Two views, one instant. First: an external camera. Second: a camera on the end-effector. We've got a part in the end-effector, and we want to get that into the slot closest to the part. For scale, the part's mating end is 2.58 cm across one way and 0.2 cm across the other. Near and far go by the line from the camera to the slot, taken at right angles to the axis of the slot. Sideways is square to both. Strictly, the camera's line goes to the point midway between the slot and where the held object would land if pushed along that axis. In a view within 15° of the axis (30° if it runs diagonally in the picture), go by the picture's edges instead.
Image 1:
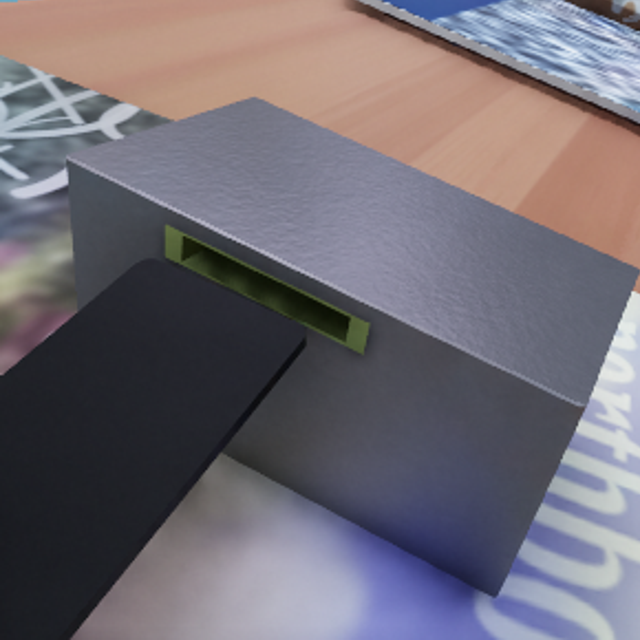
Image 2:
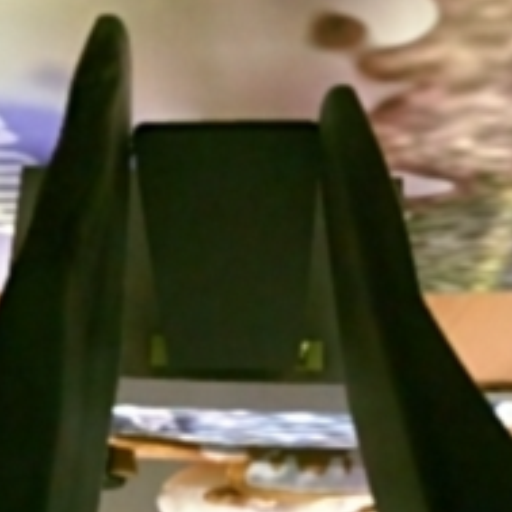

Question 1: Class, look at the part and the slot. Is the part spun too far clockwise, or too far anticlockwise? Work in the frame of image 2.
anticlockwise

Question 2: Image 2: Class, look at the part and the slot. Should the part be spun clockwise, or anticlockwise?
clockwise

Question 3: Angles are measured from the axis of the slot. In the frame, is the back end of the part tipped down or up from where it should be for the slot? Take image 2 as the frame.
up

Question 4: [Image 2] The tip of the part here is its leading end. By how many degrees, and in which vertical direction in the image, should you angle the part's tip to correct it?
17° up

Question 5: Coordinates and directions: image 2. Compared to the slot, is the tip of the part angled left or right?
Right.

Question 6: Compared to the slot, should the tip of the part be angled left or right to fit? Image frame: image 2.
Left.

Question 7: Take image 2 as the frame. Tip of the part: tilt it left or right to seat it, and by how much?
Left by 2°

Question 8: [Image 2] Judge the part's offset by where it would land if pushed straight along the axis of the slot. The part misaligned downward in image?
Yes
